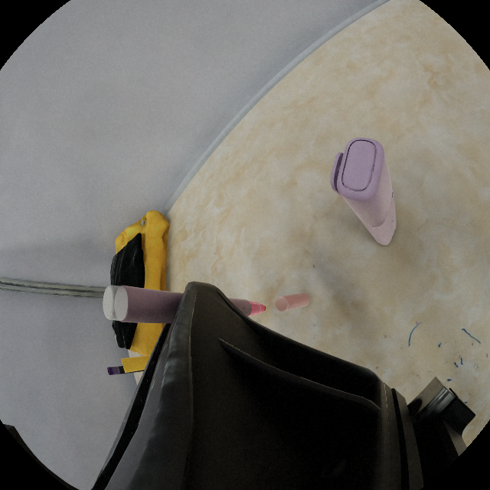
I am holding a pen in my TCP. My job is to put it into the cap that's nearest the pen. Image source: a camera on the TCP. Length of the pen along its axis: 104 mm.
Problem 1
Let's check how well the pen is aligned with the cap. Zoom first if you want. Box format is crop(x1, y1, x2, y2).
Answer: crop(220, 240, 320, 340)
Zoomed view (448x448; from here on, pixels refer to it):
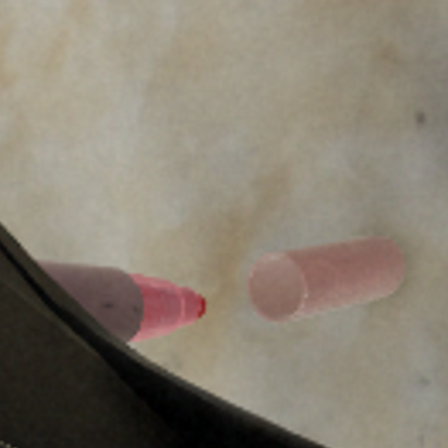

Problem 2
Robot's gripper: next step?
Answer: Tilt the pen's rear end 4 deg toward the bottom of the picture and 11 deg away from the viewer, pivoting on its leading end. Then slide it straight in.

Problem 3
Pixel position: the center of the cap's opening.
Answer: (275, 288)

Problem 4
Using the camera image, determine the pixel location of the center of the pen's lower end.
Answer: (200, 306)

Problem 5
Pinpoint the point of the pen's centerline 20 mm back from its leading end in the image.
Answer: (133, 308)

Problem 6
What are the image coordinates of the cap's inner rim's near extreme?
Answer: (302, 282)

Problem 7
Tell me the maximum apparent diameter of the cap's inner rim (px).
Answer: 61

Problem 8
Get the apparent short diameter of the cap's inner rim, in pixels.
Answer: 52

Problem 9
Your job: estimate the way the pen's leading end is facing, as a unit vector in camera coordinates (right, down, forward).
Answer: [0.54, 0.24, 0.81]

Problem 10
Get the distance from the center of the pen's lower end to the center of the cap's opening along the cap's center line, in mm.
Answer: 23.0

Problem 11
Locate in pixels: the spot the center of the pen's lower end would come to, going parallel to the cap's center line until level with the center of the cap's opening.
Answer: (279, 290)

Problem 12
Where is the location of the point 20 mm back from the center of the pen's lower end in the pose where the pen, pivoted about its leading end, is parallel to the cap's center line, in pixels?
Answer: (113, 322)
